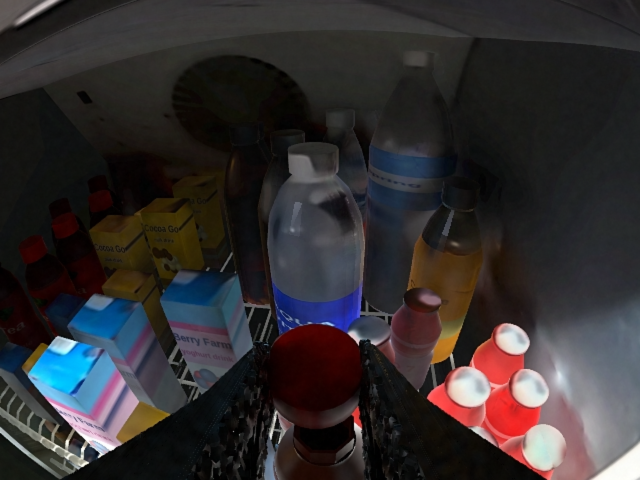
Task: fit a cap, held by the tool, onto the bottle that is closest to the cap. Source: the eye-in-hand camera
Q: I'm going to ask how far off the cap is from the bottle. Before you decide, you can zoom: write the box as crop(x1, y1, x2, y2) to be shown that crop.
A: crop(210, 270, 420, 480)
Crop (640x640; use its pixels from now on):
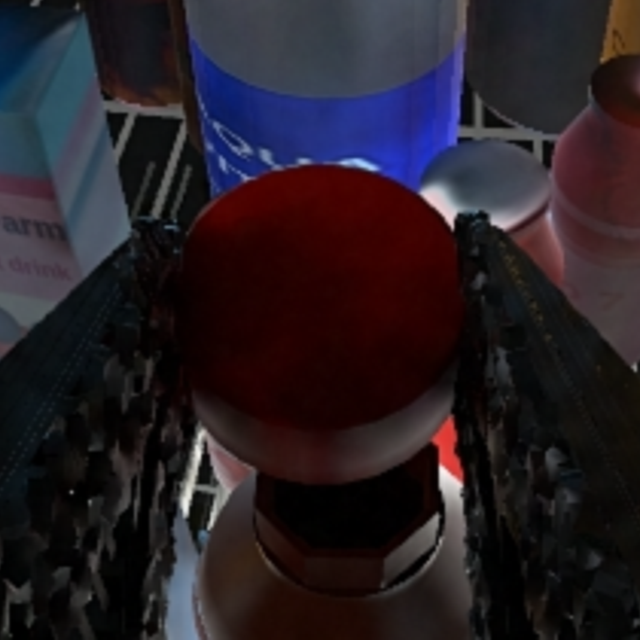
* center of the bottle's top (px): [347, 476]
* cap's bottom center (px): [323, 348]
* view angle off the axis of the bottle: 27°
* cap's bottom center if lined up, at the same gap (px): [345, 361]
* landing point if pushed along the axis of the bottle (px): [328, 464]
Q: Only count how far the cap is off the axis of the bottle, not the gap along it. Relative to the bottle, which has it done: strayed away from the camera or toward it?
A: away
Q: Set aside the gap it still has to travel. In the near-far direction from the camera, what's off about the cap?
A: It's too far from the camera.
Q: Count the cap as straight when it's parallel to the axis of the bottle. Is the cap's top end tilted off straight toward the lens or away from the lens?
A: Toward the lens, 12 degrees.
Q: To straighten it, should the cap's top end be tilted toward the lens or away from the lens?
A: Away from the lens, 12 degrees.
